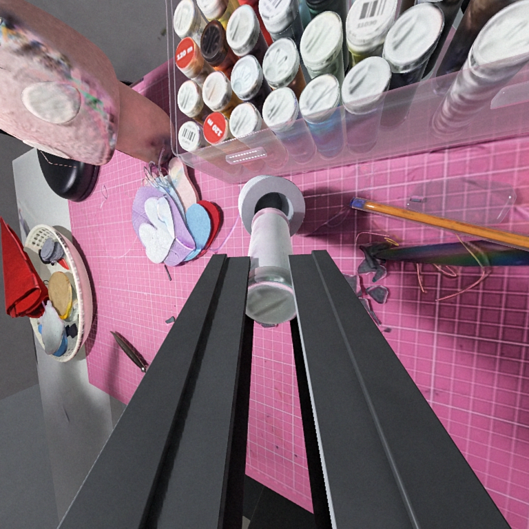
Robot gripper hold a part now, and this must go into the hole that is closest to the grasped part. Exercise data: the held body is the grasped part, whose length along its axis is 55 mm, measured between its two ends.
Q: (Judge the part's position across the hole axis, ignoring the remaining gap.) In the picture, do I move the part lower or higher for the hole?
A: Move it higher in the picture.
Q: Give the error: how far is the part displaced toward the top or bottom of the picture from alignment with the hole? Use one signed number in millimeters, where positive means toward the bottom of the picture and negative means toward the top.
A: +5.4 mm
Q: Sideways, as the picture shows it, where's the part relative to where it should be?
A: Too far left
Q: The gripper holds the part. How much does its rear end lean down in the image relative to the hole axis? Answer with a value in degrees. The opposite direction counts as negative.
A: 8
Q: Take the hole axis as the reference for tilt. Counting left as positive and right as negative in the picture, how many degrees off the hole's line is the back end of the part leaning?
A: 12°
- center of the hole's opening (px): [274, 213]
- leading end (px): [270, 225]
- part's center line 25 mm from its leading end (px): [270, 248]
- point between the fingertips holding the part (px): [270, 284]
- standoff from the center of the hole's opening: 4.5 mm
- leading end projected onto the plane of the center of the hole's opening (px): [268, 223]
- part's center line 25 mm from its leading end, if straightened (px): [282, 241]
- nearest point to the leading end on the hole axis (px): [275, 214]
